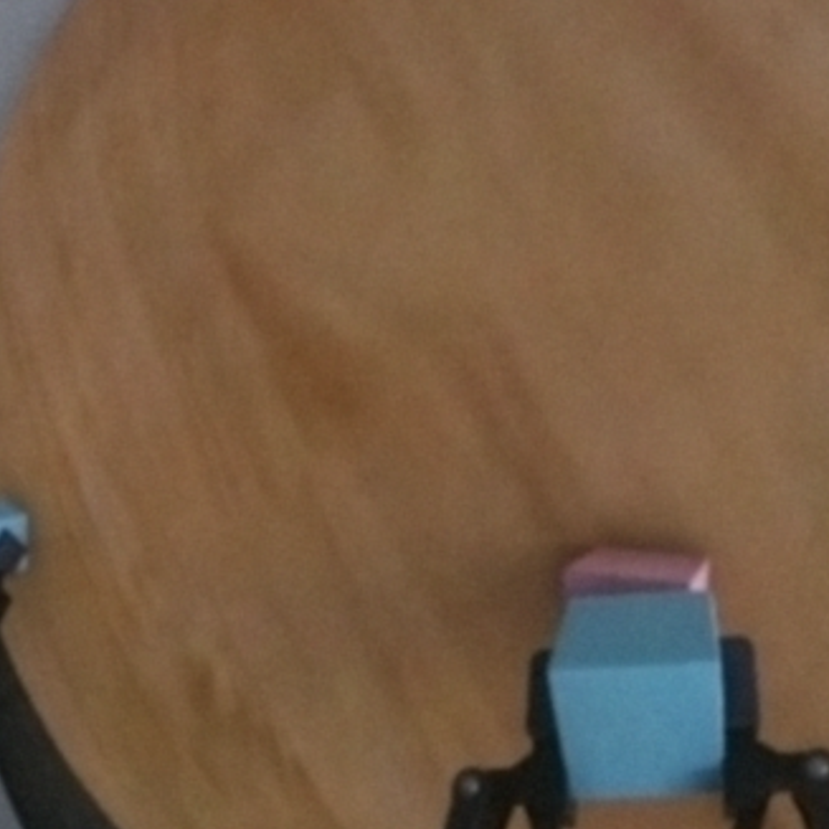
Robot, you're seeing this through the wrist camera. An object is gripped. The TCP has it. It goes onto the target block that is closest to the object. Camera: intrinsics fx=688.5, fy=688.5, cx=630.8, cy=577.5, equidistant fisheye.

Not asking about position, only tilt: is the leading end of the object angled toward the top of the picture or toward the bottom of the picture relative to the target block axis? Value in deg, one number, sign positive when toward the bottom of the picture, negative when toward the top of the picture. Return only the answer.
-10.7
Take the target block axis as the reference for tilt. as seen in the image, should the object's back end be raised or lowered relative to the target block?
it should be raised.
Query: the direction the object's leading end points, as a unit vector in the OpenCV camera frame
[0.05, -0.40, 0.91]
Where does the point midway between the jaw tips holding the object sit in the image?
(644, 683)
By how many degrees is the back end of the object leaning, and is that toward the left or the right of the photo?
10.2°, toward the right.
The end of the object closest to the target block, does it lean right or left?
It leans left.
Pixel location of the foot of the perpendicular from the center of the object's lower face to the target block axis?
(615, 648)
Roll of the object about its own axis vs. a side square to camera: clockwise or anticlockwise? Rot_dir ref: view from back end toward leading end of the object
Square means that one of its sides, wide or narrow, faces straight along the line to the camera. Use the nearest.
anticlockwise
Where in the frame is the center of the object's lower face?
(645, 654)
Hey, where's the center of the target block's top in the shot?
(622, 639)
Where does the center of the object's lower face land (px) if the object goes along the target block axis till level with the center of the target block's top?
(651, 645)
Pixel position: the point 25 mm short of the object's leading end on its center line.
(641, 721)
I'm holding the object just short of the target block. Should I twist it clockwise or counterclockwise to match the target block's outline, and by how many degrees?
Clockwise, 7.1 degrees.
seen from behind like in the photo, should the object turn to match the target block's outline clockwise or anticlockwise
clockwise
